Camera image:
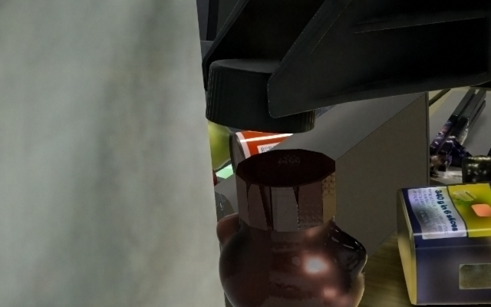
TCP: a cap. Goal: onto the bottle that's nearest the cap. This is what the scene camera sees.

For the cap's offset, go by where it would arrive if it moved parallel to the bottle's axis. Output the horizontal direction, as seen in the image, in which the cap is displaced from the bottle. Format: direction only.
left
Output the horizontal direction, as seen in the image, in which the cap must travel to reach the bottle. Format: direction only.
right
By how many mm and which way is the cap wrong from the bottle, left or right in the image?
8 mm left
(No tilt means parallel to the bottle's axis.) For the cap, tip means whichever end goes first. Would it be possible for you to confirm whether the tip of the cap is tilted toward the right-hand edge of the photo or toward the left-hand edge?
It is tilted toward the left-hand edge.
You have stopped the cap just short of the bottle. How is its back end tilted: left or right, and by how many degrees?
Right, 8.9°
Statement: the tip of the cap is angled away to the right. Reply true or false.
false
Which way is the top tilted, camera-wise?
Away from the camera.
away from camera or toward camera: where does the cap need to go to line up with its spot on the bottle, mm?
toward camera, 16 mm
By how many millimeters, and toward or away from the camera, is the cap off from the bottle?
16 mm away from the camera.
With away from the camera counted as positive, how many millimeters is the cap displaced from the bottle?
16 mm
